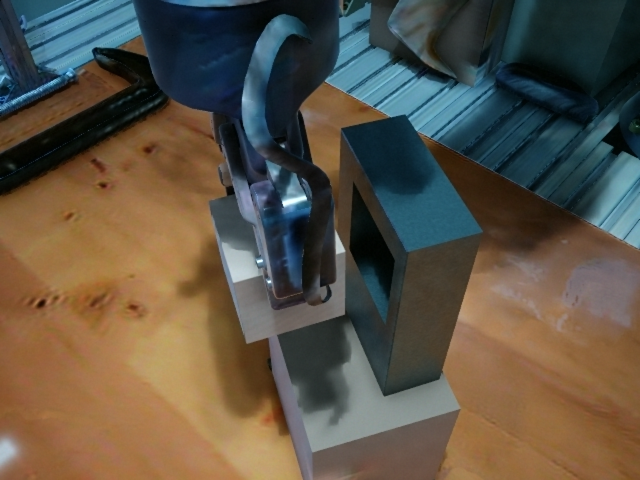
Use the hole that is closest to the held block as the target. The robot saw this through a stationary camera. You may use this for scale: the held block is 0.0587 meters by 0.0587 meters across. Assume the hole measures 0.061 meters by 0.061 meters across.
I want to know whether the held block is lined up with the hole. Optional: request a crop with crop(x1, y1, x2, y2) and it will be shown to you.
crop(60, 0, 430, 370)
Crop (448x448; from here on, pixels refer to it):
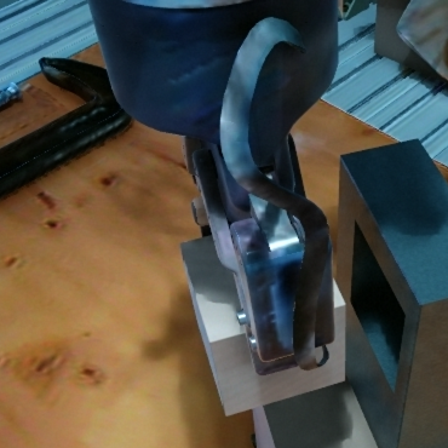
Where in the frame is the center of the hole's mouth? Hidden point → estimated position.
[374, 307]
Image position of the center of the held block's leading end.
[324, 297]
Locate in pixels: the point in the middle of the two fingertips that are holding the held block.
[259, 309]
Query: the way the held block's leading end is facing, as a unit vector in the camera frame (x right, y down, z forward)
[0.95, -0.26, 0.19]
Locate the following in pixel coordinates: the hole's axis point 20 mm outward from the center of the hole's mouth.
[335, 318]
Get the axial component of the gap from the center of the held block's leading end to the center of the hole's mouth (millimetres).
22 mm
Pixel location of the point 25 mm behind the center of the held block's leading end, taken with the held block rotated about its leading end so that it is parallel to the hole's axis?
[273, 310]
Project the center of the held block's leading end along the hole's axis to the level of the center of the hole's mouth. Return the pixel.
[369, 286]
